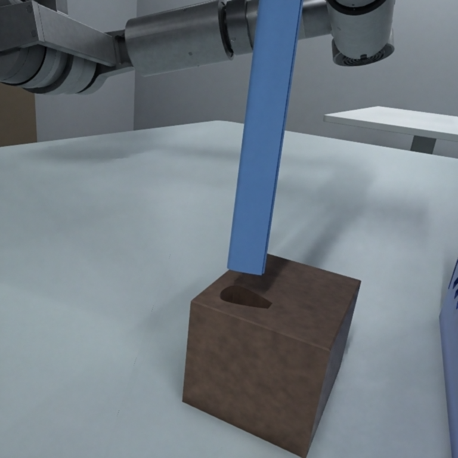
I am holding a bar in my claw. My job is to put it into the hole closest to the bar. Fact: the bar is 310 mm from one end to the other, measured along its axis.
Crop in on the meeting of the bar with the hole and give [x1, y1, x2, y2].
[140, 140, 310, 310]
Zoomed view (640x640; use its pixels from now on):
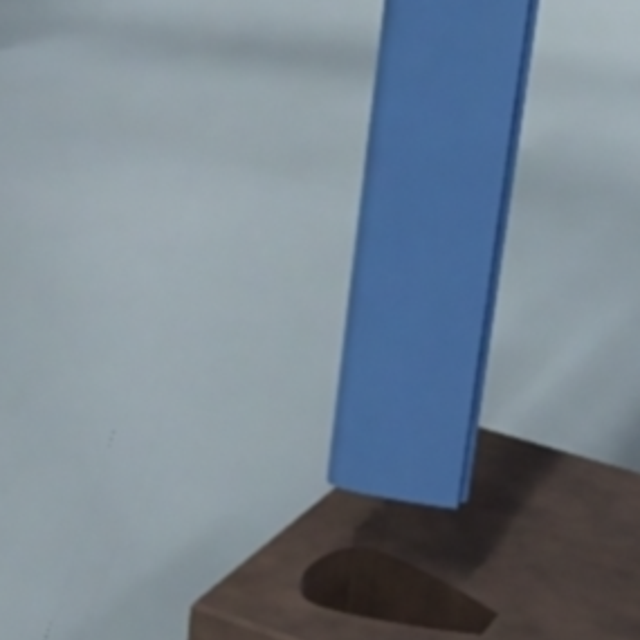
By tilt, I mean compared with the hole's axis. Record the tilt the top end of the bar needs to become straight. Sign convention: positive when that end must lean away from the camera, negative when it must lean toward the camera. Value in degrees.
-7.2°
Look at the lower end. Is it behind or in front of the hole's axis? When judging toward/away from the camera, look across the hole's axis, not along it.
Behind
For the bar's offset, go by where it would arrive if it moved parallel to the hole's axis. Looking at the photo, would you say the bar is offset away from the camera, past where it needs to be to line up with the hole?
Yes
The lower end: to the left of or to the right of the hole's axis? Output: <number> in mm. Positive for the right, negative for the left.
-1.5
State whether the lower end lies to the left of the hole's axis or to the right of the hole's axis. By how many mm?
Left, 1.5 mm
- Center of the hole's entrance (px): (398, 593)
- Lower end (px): (395, 487)
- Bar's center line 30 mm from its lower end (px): (439, 156)
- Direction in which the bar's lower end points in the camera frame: [-0.12, 0.97, 0.23]
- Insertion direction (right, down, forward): [-0.11, 0.93, 0.35]
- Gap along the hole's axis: 9.7 mm
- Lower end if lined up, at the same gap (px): (411, 497)
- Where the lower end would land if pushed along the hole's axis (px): (382, 582)
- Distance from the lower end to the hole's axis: 2.2 mm
